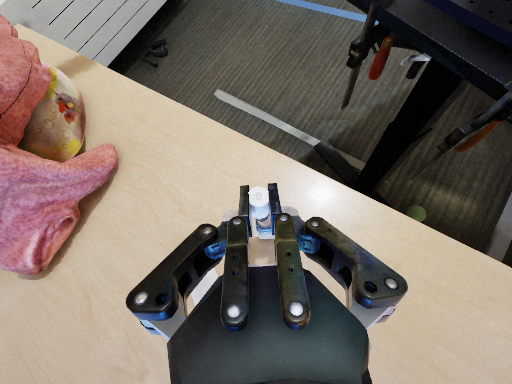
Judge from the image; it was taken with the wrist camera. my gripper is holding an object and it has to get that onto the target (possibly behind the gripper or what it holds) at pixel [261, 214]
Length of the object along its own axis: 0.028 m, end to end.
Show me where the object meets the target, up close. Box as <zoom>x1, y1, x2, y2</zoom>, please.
<zoom>210, 160, 310, 260</zoom>
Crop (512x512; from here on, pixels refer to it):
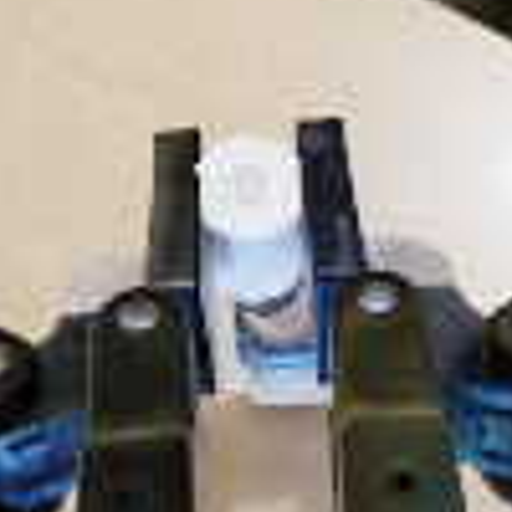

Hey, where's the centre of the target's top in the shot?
(263, 277)

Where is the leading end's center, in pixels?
(254, 249)

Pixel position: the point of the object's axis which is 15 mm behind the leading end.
(252, 217)

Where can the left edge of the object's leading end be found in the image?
(202, 249)

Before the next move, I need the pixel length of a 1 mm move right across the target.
5.8

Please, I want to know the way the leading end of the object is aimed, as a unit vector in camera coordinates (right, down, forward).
[0.04, 0.41, 0.91]

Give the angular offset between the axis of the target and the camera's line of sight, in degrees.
16

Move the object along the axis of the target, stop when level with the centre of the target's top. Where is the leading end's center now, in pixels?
(259, 257)

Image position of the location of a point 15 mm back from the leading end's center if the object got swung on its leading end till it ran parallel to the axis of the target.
(238, 226)

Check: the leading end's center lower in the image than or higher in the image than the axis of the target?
Higher

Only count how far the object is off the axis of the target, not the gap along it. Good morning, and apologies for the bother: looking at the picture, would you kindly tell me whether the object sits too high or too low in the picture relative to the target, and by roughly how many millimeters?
Too high, by 3.7 mm

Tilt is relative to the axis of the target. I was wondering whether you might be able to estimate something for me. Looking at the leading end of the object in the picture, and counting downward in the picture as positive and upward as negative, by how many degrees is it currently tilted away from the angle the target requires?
+5°

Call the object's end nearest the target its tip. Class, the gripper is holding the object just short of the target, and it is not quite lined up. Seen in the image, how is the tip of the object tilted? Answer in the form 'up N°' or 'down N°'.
down 5°

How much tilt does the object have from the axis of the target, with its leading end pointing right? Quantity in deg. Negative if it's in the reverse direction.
-8

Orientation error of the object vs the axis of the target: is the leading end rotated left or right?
Left

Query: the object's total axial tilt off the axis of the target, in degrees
10
